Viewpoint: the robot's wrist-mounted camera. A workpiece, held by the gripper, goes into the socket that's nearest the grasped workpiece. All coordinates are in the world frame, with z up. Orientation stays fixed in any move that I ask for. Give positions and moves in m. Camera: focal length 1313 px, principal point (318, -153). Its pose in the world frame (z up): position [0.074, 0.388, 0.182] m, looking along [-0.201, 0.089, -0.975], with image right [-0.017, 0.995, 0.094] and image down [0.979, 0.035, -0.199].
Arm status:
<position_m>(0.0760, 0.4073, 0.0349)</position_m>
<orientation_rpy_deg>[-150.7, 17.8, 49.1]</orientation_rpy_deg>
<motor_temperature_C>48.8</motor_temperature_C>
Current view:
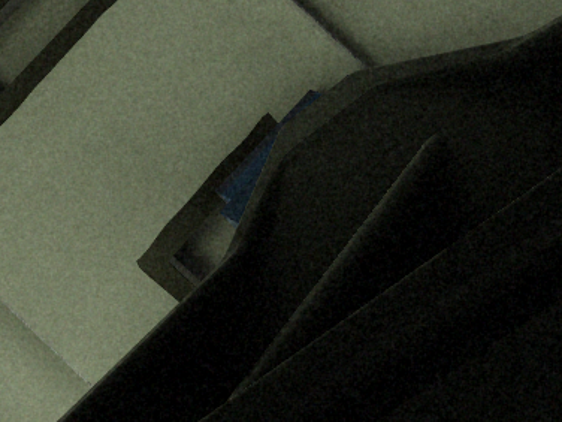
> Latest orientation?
[-150.7, 17.8, 49.1]
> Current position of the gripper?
(0.0760, 0.4073, 0.0349)
